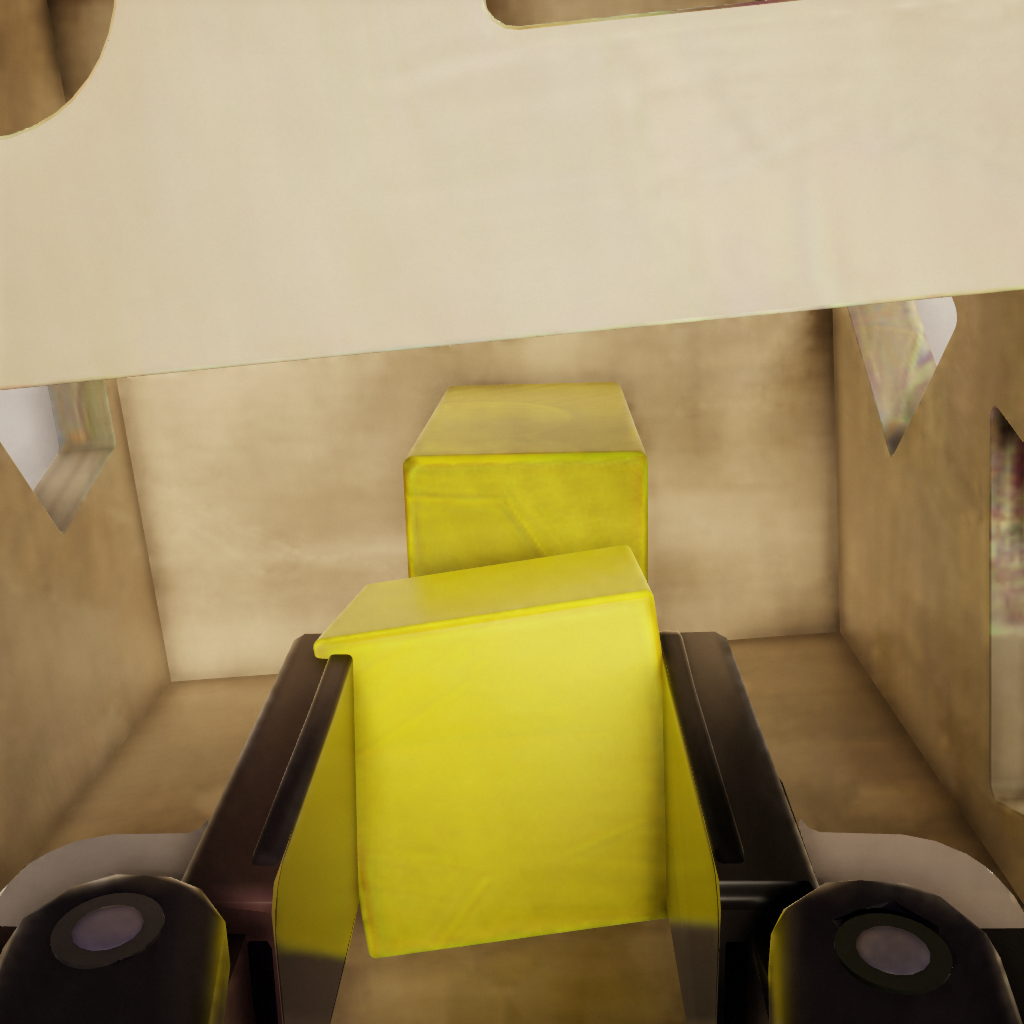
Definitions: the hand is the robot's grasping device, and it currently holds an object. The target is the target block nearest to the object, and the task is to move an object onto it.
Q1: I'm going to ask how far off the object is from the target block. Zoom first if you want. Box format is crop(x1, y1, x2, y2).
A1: crop(220, 270, 830, 880)
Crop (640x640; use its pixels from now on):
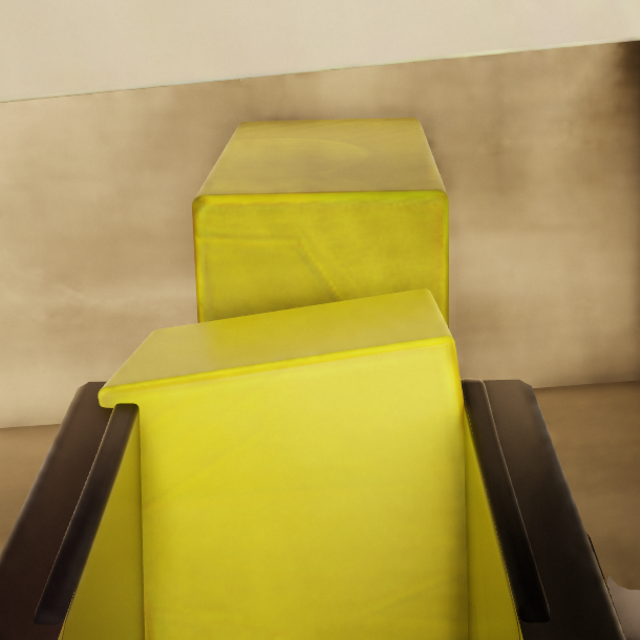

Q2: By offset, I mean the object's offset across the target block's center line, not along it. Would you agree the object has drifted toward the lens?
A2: No

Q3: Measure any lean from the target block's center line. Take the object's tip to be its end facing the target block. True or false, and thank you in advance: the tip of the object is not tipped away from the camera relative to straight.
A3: False

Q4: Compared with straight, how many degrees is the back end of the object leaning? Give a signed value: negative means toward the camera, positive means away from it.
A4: -8.4°

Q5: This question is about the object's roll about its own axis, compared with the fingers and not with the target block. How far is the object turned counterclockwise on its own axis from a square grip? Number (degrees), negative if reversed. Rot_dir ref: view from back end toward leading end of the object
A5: +8.9

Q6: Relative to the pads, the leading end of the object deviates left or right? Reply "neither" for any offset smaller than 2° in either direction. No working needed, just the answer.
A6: neither

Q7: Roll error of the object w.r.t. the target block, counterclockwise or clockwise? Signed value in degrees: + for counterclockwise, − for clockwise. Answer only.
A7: +7.7

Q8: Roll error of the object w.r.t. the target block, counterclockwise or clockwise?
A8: Counterclockwise

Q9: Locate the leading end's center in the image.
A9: (311, 443)

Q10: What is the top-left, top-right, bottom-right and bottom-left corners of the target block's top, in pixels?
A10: (188, 196), (450, 191), (450, 432), (202, 436)

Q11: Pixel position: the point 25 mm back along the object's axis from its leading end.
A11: (303, 523)

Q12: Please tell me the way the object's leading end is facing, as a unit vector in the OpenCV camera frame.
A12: [0.03, -0.12, 0.99]

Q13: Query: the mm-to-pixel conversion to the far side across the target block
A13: 8.3

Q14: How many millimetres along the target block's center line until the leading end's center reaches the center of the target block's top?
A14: 15 mm

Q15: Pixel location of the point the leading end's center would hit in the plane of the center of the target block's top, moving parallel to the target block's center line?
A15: (315, 390)

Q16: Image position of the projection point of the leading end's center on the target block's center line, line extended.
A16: (319, 362)

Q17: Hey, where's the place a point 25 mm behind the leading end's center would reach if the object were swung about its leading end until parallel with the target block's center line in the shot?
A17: (302, 564)
